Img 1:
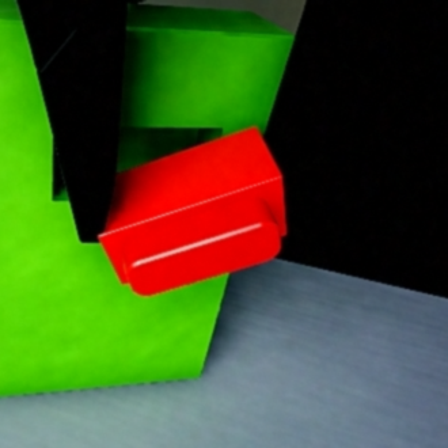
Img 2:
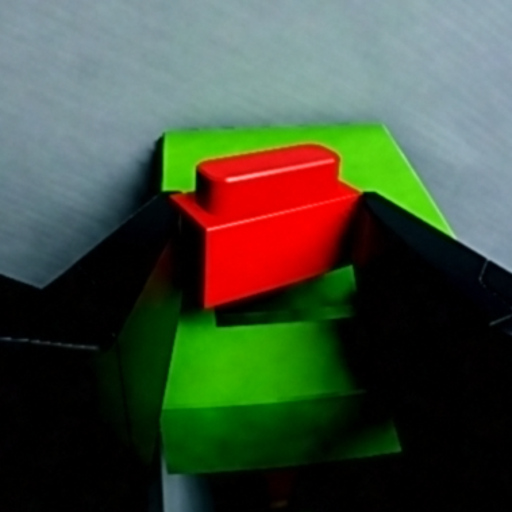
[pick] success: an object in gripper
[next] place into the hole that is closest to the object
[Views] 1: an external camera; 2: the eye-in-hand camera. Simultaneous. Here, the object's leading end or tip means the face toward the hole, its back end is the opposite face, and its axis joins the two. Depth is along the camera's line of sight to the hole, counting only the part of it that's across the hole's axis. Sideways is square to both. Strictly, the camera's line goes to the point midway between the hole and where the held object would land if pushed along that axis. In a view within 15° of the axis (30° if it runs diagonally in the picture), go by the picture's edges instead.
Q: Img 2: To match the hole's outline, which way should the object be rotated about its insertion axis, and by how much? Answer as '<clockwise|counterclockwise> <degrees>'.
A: clockwise 24

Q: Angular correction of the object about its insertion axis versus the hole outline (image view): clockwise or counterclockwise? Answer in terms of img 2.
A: clockwise

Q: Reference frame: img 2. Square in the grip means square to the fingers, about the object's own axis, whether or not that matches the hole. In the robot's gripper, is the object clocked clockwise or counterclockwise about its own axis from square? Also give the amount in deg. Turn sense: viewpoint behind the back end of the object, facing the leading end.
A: Counterclockwise, 28°

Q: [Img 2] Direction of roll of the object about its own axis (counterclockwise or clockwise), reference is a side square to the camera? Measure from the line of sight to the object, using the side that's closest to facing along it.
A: Counterclockwise

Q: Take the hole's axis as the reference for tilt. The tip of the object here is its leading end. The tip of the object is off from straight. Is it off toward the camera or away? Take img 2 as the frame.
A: toward

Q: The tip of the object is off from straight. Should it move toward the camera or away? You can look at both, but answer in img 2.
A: away

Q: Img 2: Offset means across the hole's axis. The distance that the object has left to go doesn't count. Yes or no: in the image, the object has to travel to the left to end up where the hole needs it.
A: No
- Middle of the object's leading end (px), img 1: (179, 182)
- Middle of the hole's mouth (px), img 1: (136, 165)
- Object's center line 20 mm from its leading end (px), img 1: (203, 254)
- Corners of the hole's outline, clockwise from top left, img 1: (52, 125), (223, 128), (207, 199), (52, 201)
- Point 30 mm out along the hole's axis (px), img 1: (176, 250)
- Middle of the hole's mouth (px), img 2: (301, 291)
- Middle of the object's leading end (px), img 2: (263, 267)
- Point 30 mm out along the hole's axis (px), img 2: (313, 158)
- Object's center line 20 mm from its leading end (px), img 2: (269, 169)
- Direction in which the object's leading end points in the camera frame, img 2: [-0.02, 0.94, 0.34]
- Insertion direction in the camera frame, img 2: [0.01, 0.87, 0.50]
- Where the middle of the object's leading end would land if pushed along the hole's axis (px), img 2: (262, 291)
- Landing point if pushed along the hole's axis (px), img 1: (171, 169)

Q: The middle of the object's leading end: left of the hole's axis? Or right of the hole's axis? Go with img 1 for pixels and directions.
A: Right

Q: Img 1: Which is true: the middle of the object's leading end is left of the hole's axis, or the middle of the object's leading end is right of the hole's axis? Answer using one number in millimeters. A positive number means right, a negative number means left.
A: 6
